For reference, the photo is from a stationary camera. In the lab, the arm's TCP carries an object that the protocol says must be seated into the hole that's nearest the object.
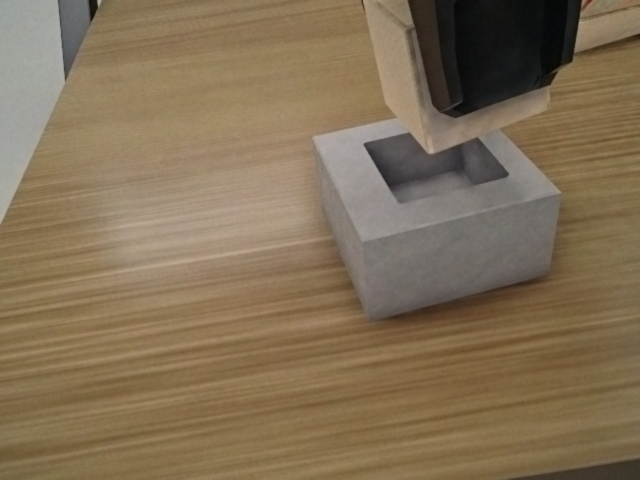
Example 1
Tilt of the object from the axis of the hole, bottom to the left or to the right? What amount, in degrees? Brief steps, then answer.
Bottom at (463, 106)
10 mm back along its center line: (458, 67)
If it were straight, that would be at (464, 67)
The difference has a component of 6.8 px to the left
At about 4.45 px/mm, that's 6.8 / 4.45 = 1.5 mm
Its back end leans asin(1.5 / 10) = 9° that way, so its bottom points to the right
=> Right, 9°

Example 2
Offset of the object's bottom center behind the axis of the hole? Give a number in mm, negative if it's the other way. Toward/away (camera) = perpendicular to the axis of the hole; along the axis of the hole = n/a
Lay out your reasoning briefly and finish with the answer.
Bottom at (463, 106), hole at (433, 158)
Gap along the axis ≈ 22.6 mm
Pushed straight in, it lands at (460, 183)
Its miss has a component of 24.9 px toward the viewer
Scale that way ≈ 2.08 px/mm
Offset = 24.9 / 2.08 = 12.0 mm
=> -12.0

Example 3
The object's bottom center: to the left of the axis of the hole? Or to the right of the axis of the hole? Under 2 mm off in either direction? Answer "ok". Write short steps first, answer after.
Bottom at (463, 106), hole at (433, 158)
Gap along the axis ≈ 22.6 mm
Pushed straight in, it lands at (460, 183)
Its miss has a component of 27.7 px to the right
Scale that way ≈ 3.77 px/mm
Offset = 27.7 / 3.77 = 7.3 mm
=> Right

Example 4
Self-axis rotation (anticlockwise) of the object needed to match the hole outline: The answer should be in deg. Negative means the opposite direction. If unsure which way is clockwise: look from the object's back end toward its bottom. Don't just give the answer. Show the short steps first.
Across its bottom, its midline runs from (405, 127) to (521, 84)
Matched to the hole, that would run from (404, 127) to (521, 85)
So it's rolled about 1° anticlockwise
=> -1

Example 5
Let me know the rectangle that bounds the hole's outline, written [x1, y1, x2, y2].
[361, 119, 513, 204]

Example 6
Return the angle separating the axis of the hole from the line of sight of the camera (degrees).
57°

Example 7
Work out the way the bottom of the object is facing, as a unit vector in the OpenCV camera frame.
[0.26, 0.75, 0.60]

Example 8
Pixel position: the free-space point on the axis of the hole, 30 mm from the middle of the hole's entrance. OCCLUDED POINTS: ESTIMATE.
(433, 56)

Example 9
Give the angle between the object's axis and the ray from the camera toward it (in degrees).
61°
